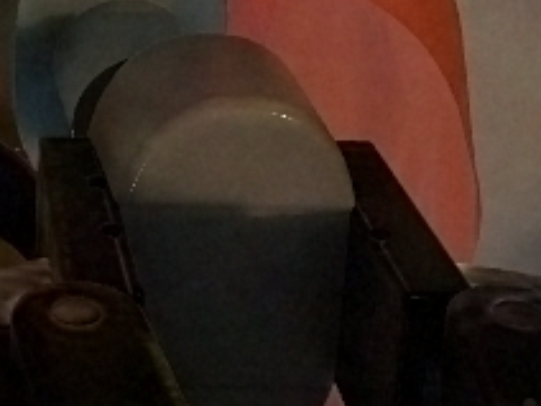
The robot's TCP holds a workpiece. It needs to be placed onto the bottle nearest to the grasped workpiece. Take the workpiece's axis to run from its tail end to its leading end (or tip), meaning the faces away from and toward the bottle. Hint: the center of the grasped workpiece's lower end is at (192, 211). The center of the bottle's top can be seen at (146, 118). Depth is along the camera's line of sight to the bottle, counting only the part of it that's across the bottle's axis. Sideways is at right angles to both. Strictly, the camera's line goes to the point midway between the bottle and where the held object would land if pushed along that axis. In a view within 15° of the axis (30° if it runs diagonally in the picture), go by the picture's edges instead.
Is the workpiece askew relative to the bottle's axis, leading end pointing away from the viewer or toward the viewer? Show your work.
If it were straight, the workpiece would be seen about 40° from end-on
It's seen about 28° from end-on
Its tail end leans 40 - 28 = 12° toward the viewer, so its leading end points away from the viewer
Final answer: away
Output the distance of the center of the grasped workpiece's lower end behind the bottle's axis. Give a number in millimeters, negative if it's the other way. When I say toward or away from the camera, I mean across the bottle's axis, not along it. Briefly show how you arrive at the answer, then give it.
Leading end at (192, 211), bottle at (146, 118)
Gap along the axis ≈ 6.3 mm
Pushed straight on, it lands at (179, 180)
Its miss has a component of 69.7 px away from the viewer
Scale that way ≈ 6.62 px/mm
Offset = 69.7 / 6.62 = 10.5 mm
Final answer: 10.5
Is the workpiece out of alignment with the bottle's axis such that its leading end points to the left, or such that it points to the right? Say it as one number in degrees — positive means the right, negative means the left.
1
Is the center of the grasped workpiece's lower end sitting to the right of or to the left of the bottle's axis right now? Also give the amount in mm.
0.8 mm right
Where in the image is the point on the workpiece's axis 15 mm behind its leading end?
(217, 272)
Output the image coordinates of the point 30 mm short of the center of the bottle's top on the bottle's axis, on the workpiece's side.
(213, 278)
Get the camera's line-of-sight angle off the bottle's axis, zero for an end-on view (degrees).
36
